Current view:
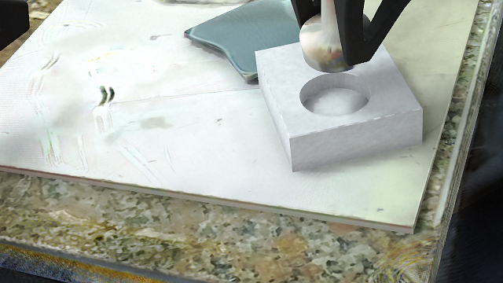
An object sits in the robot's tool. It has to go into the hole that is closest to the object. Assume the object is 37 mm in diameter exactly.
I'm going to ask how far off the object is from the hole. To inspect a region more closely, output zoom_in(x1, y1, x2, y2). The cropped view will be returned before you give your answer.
zoom_in(240, 0, 410, 170)
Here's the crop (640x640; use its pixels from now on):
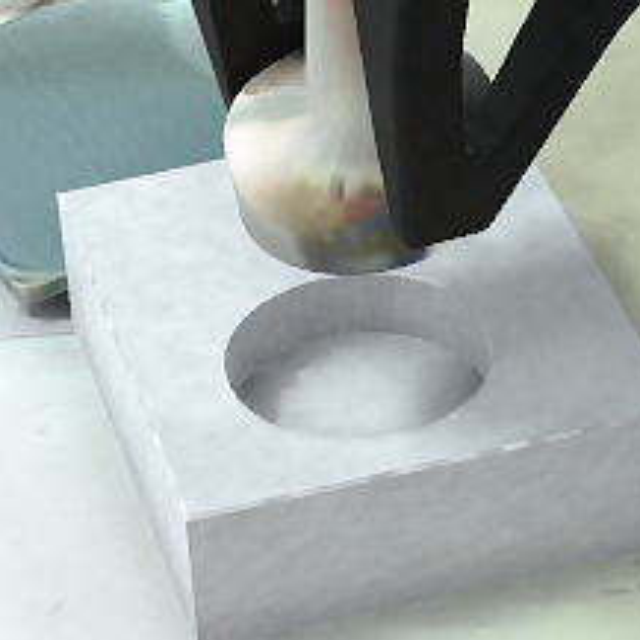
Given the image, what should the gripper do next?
Tilt the object's top 6° to the right and 6° away from the viewer, pivoting on its bottom. Move the object 3 mm to the left and 2 mm toward the viewer. Then slide it straight in.
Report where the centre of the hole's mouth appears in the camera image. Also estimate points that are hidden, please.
(358, 354)
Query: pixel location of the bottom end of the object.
(371, 187)
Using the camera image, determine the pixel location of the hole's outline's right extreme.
(493, 346)
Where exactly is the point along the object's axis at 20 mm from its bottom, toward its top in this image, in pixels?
(349, 75)
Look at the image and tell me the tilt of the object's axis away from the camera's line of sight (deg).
50
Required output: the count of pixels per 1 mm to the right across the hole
7.0
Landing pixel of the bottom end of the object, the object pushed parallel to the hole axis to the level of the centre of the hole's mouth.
(380, 343)
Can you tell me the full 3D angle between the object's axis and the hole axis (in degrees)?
9
